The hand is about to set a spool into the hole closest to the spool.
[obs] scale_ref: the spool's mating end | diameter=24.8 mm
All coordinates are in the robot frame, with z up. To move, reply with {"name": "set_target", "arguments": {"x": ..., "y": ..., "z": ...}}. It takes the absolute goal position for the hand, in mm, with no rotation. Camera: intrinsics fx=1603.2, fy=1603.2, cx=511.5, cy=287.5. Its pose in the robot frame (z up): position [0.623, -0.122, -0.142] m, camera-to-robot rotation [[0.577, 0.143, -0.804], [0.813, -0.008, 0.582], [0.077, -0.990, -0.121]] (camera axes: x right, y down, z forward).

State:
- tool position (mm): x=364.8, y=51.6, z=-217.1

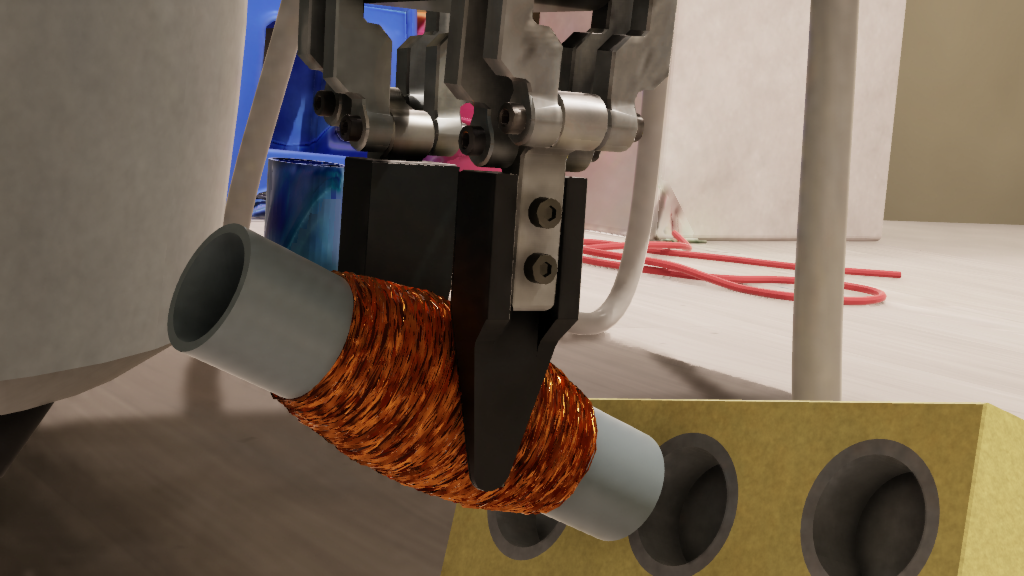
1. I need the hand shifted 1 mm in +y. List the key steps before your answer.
Now at x=364.8, y=51.6, z=-217.1
Move by x=0.0, y=1.0, z=0.0
x: 364.8 + 0.0 = 364.8
y: 51.6 + 1.0 = 52.6
z: -217.1 + 0.0 = -217.1
Answer: {"name": "set_target", "arguments": {"x": 364.8, "y": 52.6, "z": -217.1}}

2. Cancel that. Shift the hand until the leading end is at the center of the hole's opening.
{"name": "set_target", "arguments": {"x": 365.4, "y": 68.9, "z": -222.9}}
